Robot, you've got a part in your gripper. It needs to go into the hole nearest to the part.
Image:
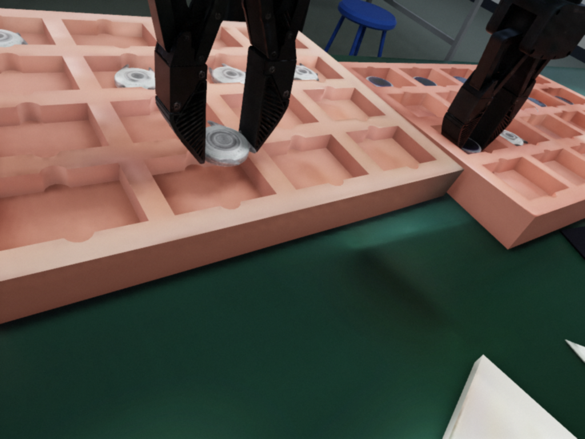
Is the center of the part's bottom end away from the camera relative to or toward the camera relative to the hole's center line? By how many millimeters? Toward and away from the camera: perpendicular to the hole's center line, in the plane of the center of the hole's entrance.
away, 24.0 mm

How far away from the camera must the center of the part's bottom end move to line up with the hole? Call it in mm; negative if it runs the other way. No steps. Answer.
-24.0

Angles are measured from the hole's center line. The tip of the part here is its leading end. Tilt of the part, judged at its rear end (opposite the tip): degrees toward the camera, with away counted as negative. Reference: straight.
4°

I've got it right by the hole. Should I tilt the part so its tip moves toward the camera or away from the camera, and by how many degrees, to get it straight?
Tip toward the camera, 4°

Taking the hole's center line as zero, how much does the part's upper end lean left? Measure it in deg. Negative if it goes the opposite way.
-1

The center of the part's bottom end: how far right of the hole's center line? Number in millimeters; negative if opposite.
4.7

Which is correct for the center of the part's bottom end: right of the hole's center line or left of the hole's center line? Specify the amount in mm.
right, 4.7 mm

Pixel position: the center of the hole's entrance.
(211, 177)

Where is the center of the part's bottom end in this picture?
(221, 149)

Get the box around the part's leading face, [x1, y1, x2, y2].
[194, 133, 248, 168]

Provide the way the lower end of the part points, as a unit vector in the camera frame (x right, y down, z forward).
[-0.26, 0.65, 0.72]

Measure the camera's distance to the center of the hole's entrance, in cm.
30.7 cm

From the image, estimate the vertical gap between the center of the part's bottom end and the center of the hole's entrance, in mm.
9.7 mm

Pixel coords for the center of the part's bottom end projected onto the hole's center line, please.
(212, 167)

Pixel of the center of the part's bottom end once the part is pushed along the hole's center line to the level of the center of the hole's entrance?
(220, 159)
